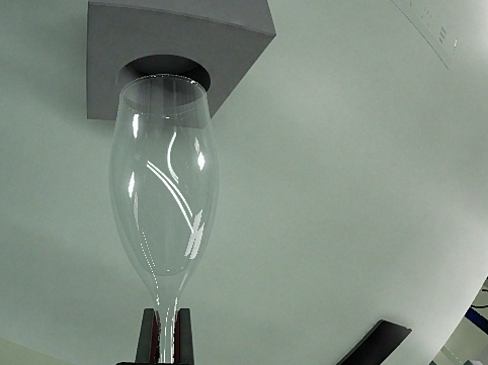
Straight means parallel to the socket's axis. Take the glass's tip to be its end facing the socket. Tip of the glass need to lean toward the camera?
No

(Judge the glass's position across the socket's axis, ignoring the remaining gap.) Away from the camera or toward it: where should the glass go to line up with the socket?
Away from it

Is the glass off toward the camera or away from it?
toward

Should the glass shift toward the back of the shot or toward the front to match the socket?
Toward the back
